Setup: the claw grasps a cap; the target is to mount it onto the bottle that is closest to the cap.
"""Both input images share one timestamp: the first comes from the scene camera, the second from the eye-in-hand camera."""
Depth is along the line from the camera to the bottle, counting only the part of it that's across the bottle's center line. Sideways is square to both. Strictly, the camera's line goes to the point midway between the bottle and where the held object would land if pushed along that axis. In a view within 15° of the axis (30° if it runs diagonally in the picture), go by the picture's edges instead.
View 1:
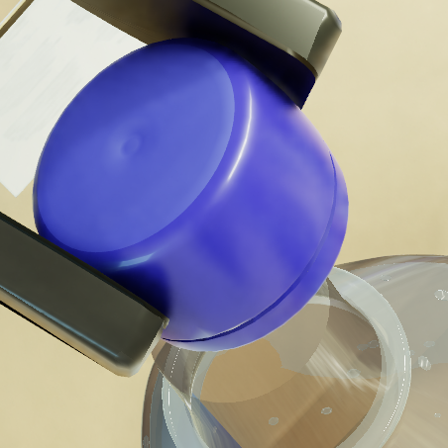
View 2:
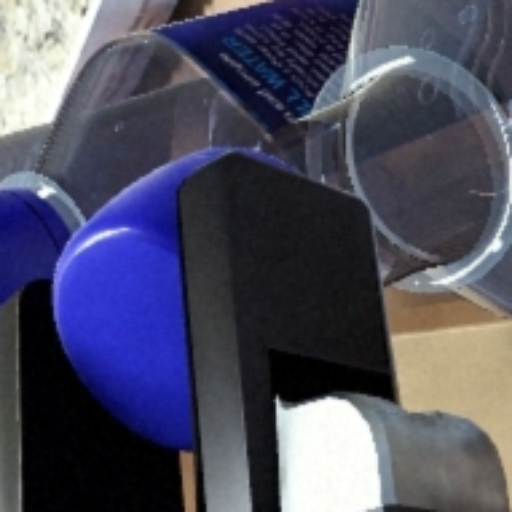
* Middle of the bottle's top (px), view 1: (235, 313)
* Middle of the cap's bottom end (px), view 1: (238, 240)
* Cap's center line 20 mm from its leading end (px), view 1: (141, 154)
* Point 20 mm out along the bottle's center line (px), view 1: (175, 232)
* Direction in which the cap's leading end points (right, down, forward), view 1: [0.59, 0.43, 0.68]
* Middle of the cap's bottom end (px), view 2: (253, 257)
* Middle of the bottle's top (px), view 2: (319, 213)
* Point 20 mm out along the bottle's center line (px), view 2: (205, 265)
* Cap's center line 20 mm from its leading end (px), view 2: (160, 337)
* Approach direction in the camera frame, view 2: [0.69, -0.30, 0.66]
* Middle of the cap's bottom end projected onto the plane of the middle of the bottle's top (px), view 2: (291, 239)
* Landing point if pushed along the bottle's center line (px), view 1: (257, 268)
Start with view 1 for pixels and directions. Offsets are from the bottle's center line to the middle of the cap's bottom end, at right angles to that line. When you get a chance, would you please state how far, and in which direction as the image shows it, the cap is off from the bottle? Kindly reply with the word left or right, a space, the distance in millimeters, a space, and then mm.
right 5.2 mm
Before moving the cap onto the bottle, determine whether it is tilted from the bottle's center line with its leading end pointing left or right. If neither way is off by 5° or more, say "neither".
Right
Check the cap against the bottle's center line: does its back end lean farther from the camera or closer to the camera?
Farther
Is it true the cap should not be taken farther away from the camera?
Yes
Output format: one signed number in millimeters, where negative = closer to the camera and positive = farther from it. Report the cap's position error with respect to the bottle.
3.5
